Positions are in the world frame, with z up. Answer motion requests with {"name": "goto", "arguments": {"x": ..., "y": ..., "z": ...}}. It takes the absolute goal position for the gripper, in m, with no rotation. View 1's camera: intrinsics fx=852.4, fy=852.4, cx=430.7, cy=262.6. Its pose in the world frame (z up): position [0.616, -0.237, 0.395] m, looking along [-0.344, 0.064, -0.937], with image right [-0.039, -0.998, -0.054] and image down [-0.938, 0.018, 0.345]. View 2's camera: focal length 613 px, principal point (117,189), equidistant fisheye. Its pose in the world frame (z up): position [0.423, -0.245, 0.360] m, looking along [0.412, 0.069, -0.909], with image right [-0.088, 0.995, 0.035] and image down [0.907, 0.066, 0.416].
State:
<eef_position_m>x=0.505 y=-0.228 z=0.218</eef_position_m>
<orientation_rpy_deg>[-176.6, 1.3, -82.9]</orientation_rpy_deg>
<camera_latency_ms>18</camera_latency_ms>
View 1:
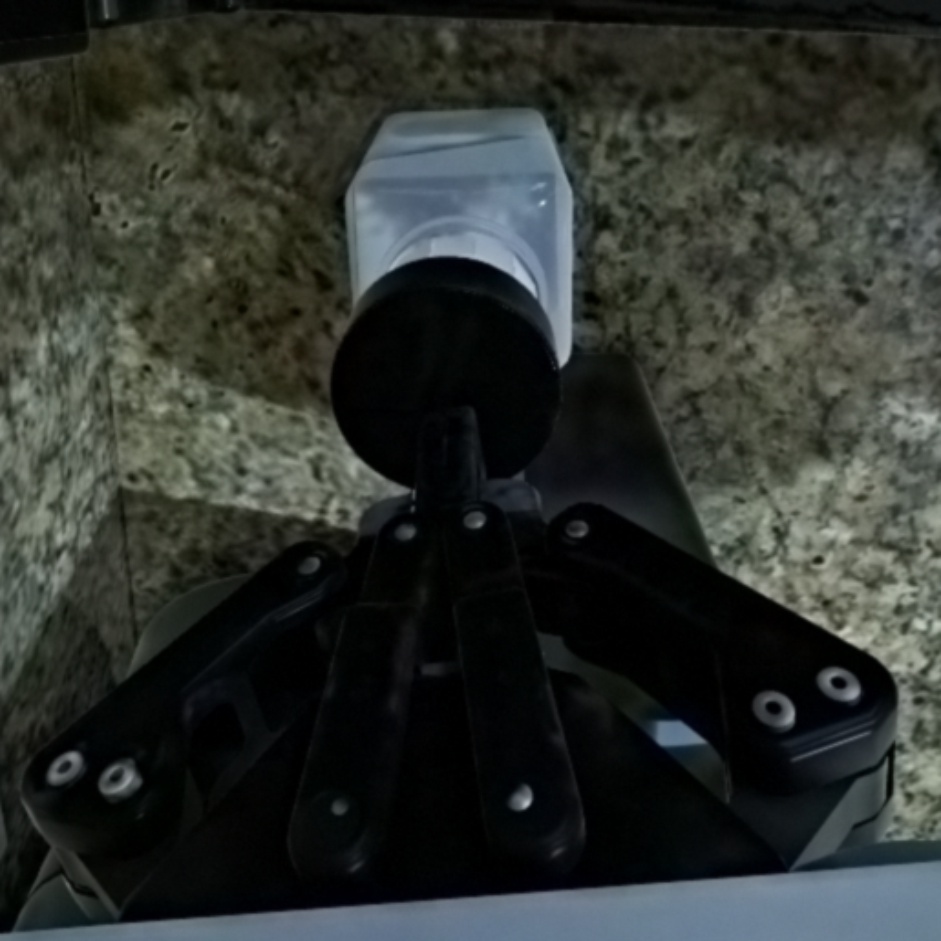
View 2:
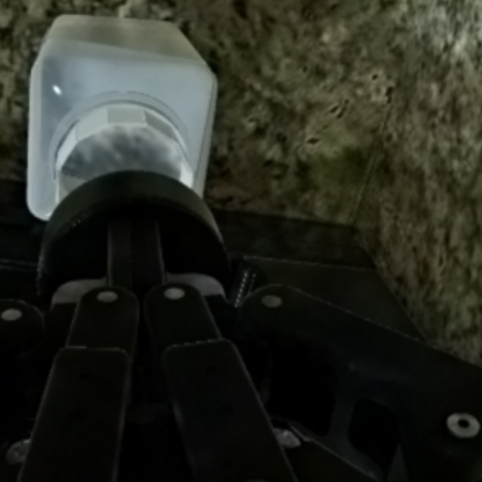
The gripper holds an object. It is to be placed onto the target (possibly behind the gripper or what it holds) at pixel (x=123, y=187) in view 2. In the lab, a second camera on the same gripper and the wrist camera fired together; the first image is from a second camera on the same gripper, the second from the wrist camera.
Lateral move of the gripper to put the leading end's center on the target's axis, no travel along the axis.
{"name": "goto", "arguments": {"x": 0.498, "y": -0.229, "z": 0.218}}
